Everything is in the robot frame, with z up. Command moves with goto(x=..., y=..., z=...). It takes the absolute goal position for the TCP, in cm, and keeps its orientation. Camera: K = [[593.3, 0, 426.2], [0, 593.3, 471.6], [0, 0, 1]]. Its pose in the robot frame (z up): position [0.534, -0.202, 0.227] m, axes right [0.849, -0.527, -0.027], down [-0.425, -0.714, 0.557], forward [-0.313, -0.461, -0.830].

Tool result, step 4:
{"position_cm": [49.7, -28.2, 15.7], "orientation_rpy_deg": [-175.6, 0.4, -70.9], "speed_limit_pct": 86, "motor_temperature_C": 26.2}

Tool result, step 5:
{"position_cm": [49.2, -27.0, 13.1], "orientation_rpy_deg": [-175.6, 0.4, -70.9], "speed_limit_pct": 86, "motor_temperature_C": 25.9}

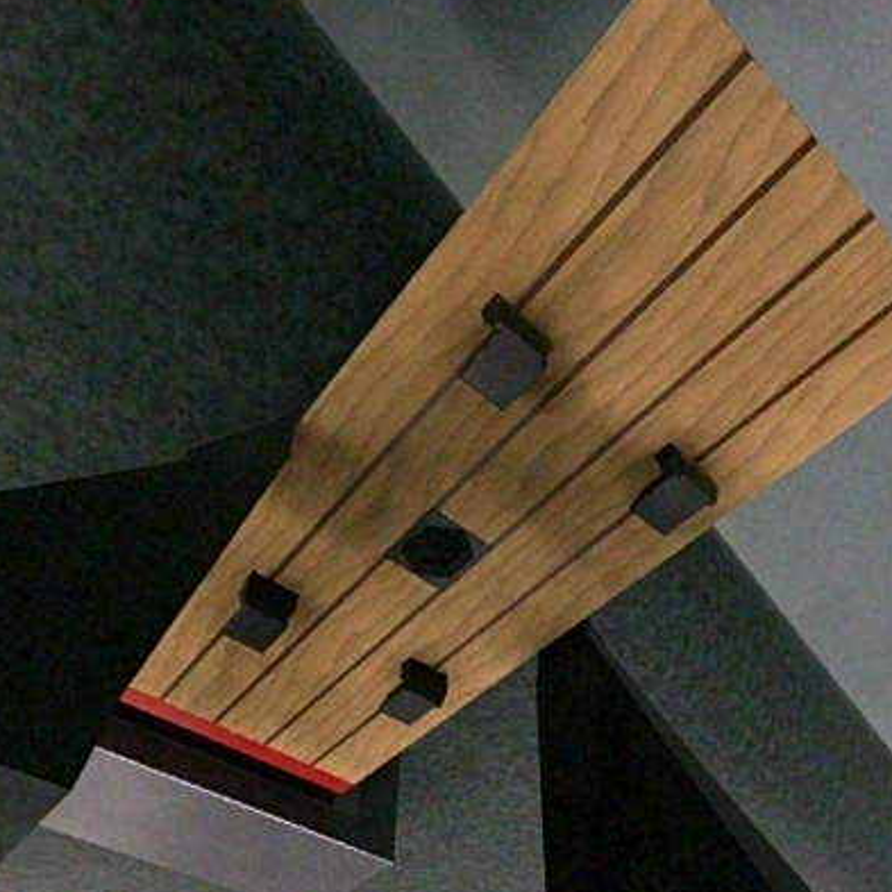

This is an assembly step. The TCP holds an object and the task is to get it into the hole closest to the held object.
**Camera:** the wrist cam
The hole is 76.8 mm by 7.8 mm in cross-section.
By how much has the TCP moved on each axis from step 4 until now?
[-0.5, 1.2, -2.6]

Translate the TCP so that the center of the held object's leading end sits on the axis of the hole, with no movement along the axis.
goto(x=49.2, y=-27.1, z=12.9)
